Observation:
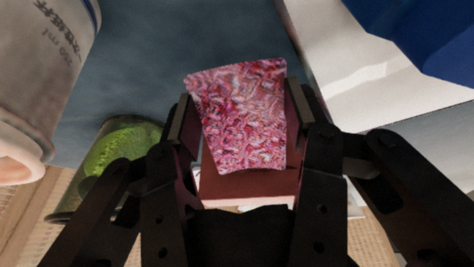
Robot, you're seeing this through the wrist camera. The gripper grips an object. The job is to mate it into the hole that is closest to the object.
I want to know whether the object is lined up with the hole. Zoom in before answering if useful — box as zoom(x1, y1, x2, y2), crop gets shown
zoom(160, 40, 360, 240)
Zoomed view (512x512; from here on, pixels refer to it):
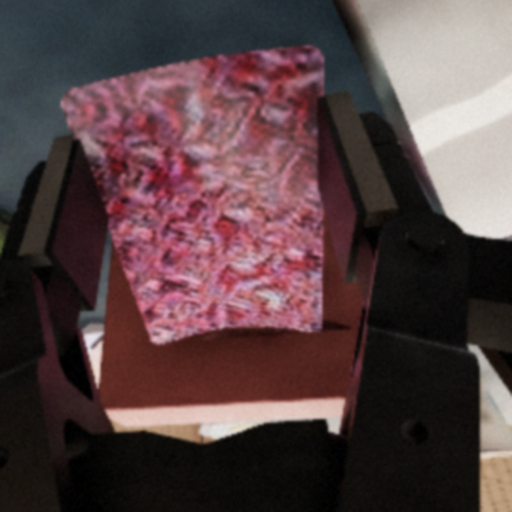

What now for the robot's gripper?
Swing the object's rear end 3° to the right and 20° nearer to the camera, pivoting on its leading end. Move the object 1.40 cm to the right and 1.23 cm further from the camera. Then push it straight in.
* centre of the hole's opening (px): (274, 324)
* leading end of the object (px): (235, 332)
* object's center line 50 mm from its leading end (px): (213, 211)
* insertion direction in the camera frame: [0.14, 0.51, 0.85]
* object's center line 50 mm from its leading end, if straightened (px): (222, 263)
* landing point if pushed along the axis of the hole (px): (240, 355)
